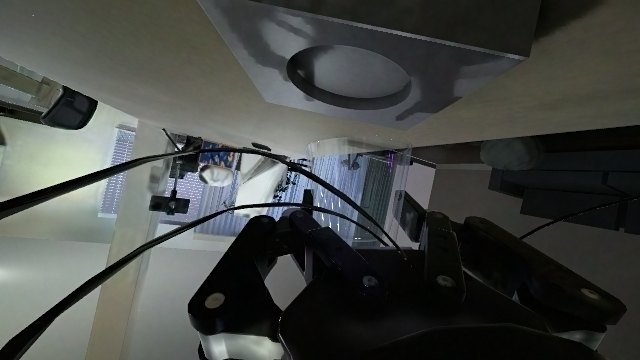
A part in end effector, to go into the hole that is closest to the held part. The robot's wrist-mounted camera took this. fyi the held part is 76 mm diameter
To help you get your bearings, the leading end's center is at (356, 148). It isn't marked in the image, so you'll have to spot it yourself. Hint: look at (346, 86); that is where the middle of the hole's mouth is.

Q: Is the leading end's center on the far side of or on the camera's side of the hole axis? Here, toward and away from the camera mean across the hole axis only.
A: far side
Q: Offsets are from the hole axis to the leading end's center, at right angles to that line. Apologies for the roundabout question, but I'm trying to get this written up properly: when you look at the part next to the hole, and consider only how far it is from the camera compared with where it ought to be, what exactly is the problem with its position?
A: It's too far from the camera
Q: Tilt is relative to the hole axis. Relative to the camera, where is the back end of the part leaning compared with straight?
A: Toward the camera
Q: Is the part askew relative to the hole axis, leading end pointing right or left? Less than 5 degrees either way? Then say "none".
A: left
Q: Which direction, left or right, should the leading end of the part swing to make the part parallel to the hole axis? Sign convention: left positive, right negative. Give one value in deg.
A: -10.7
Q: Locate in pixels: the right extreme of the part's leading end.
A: (409, 149)
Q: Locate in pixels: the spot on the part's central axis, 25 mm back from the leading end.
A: (356, 182)
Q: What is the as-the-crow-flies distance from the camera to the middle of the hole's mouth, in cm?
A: 15.0 cm
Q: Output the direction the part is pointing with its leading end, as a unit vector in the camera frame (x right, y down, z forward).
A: [0.02, -1.00, 0.07]
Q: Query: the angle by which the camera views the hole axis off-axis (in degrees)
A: 64.9
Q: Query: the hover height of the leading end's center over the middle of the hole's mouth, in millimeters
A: 34.3
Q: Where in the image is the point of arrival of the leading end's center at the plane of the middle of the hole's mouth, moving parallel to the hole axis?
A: (366, 103)
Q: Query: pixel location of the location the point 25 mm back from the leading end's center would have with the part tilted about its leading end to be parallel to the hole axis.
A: (349, 181)
